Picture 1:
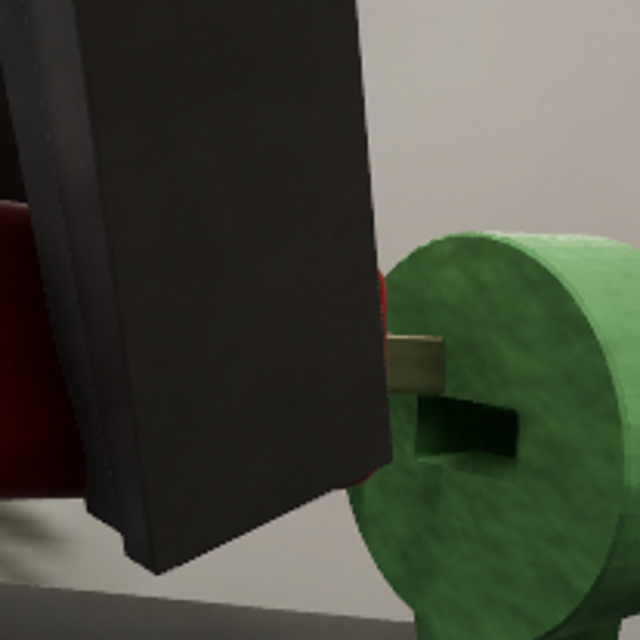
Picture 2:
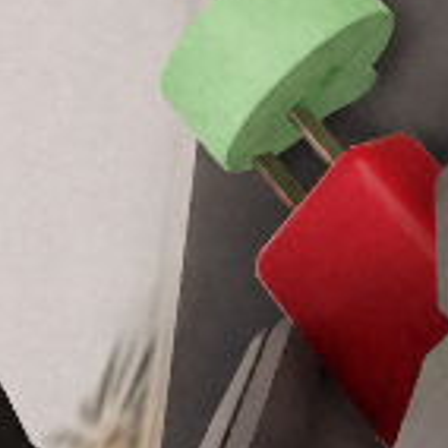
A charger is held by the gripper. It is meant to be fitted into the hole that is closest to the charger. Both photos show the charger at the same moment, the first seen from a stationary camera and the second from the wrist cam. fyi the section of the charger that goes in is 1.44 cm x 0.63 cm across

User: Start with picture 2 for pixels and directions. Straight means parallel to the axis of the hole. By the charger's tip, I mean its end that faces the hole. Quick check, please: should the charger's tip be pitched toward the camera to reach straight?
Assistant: Yes
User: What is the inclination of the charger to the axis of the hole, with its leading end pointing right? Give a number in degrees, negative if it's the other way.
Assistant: 1.5
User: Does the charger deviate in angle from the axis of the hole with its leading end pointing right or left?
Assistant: Right
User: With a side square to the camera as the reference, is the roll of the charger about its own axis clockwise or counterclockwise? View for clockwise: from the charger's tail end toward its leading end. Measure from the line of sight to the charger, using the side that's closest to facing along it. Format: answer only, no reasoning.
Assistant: Counterclockwise
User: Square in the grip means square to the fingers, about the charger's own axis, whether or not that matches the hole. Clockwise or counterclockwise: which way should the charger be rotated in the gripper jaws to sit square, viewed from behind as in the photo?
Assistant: Clockwise
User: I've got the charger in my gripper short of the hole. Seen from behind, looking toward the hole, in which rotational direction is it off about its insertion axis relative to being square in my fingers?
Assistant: Counter-clockwise
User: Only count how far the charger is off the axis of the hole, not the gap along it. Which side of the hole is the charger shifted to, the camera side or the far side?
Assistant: The camera side, 3 mm.
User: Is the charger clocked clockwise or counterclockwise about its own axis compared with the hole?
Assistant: Counterclockwise
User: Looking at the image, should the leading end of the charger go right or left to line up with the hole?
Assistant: Right
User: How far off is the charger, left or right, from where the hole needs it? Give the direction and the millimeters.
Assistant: 10 mm left
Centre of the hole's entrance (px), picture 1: (464, 435)
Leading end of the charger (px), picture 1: (403, 369)
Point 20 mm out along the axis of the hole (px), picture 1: (319, 452)
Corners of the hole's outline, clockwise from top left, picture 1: (417, 391), (519, 410), (516, 484), (414, 459)
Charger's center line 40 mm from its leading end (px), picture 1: (80, 359)
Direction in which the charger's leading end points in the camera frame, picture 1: [0.73, 0.14, 0.67]
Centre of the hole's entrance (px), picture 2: (312, 94)
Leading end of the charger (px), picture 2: (277, 133)
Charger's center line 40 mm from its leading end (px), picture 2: (420, 300)
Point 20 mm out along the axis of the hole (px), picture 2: (382, 169)
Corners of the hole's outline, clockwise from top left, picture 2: (330, 65), (345, 65), (294, 121), (278, 124)
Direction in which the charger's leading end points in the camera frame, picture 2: [-0.62, -0.69, 0.38]
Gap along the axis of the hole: 2 mm
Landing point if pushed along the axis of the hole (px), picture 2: (271, 126)
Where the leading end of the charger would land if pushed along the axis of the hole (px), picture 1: (415, 369)
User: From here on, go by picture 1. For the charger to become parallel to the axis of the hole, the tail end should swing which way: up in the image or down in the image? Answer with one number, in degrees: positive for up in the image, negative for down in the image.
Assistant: -4.0
